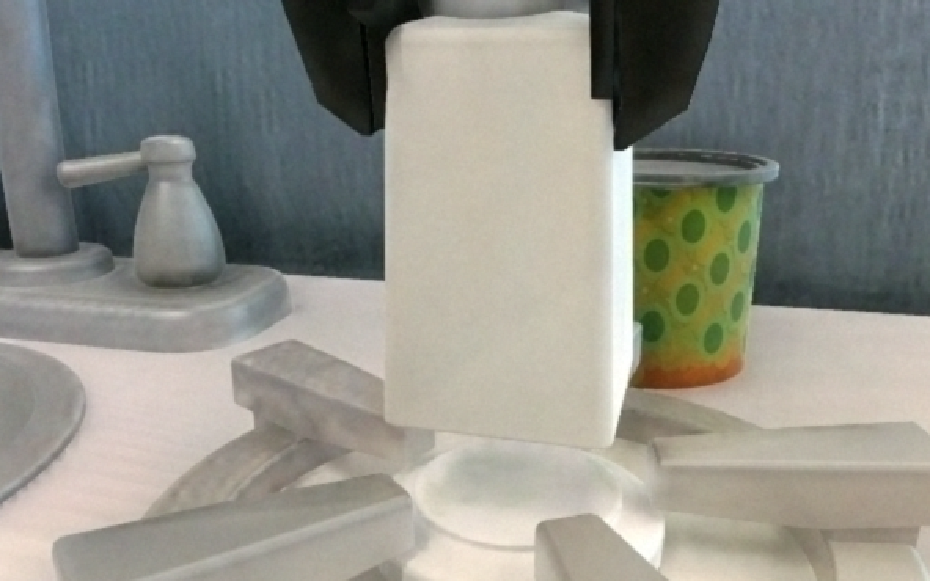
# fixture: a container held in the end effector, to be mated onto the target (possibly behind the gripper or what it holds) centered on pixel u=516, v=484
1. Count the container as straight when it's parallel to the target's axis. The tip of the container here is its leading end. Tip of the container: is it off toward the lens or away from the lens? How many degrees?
Away from the lens, 4°
